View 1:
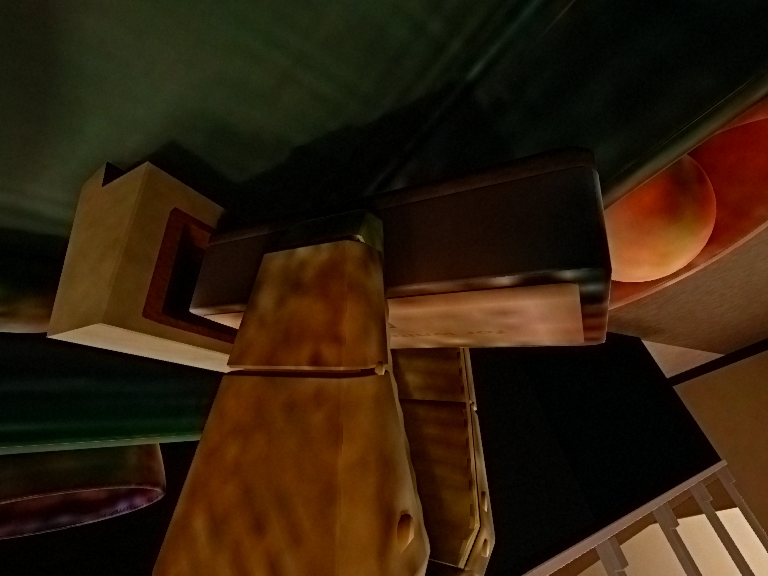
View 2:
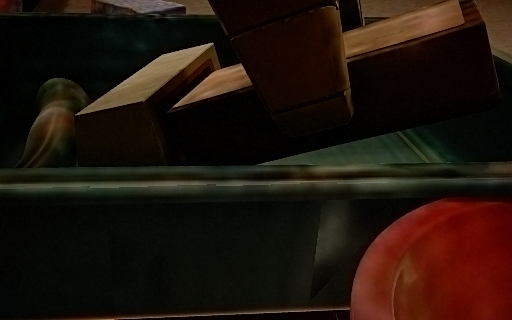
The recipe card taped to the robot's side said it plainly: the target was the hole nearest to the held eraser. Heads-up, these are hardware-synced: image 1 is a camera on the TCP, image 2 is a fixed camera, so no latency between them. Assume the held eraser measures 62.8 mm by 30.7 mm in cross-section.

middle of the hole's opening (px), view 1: (250, 297)
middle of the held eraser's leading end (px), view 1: (260, 299)
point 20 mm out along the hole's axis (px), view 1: (287, 288)
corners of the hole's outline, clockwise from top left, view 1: (185, 220), (308, 286), (301, 356), (161, 314)
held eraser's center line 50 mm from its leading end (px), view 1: (364, 288)
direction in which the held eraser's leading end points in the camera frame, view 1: [-0.89, 0.09, 0.45]
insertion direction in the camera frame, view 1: [-0.87, 0.18, 0.46]
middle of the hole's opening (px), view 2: (199, 120)
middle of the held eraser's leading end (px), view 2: (202, 121)
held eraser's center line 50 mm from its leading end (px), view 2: (305, 93)
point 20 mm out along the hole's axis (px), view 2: (240, 112)
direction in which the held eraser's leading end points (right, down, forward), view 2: [-0.91, 0.22, 0.36]
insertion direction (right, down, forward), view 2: [-0.94, 0.16, 0.30]
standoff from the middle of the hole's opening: 2 mm
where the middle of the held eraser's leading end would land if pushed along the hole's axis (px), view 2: (197, 122)
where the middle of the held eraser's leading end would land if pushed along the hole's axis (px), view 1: (256, 300)
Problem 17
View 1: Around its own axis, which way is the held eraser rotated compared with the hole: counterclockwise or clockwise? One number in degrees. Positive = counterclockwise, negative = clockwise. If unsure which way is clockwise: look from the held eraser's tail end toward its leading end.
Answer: 0
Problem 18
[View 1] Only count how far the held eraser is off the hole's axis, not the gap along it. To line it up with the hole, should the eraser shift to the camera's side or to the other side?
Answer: the camera's side
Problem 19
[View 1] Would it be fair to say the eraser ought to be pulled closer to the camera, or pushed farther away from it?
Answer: pulled
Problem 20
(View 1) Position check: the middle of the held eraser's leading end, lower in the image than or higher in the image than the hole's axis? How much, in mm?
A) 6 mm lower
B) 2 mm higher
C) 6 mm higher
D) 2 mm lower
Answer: D
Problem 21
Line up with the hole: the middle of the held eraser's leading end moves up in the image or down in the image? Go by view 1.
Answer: up
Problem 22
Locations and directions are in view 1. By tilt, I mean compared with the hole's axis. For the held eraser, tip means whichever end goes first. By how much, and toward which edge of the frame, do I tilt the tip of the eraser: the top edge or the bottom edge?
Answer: 5° toward the bottom edge
